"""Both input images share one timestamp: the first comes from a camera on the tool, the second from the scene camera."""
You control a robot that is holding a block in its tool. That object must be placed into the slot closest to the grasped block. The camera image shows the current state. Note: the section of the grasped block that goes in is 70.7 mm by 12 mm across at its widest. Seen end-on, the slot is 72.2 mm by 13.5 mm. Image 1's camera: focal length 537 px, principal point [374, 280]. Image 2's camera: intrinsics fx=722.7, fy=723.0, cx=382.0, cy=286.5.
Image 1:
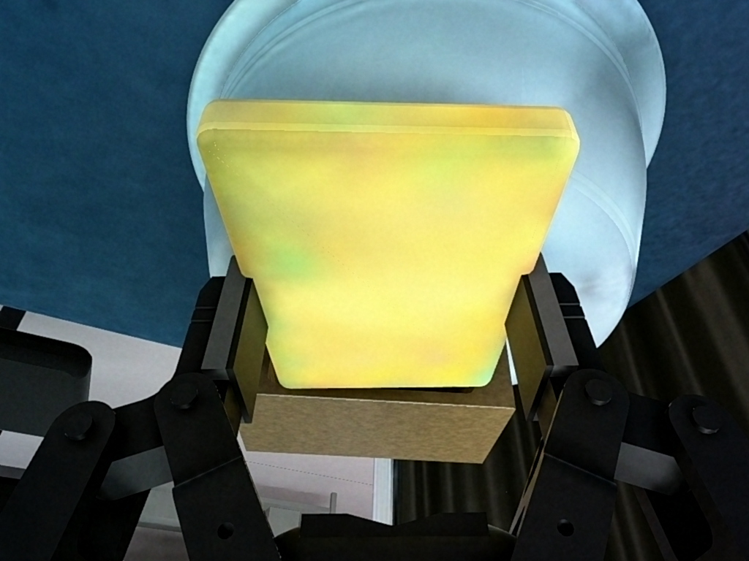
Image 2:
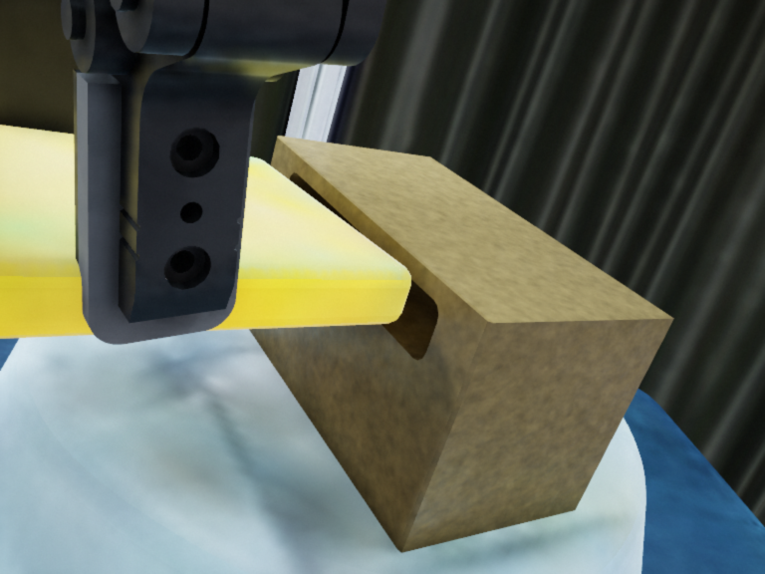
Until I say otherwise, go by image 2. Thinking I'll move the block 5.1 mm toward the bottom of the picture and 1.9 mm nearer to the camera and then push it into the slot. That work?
Not yet. Tilt the block's tail end 4 degrees further from the camera, pivoting on its leading end. Roll it 2 degrees clockwise, as seen from its tail end. Then make that move, and slide it straight in.
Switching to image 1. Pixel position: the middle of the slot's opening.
[372, 370]
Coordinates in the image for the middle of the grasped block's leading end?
[384, 374]
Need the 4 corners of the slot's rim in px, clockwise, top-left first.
[272, 348], [472, 359], [475, 394], [266, 382]
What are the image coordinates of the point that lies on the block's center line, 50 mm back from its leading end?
[386, 288]
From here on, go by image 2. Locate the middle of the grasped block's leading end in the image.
[325, 230]
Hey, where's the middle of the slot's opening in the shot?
[347, 253]
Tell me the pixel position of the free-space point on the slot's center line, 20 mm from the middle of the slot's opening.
[268, 250]
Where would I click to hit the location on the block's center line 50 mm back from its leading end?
[101, 215]
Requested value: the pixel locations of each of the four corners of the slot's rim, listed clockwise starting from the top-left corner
[291, 168], [442, 307], [421, 366], [280, 215]
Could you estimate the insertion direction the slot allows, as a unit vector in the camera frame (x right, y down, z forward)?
[0.82, 0.01, 0.57]
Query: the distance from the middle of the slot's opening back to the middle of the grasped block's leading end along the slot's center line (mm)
4.9 mm
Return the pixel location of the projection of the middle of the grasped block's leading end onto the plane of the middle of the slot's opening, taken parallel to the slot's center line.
[344, 231]
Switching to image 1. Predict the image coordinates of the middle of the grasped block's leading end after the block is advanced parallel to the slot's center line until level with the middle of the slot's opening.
[383, 381]
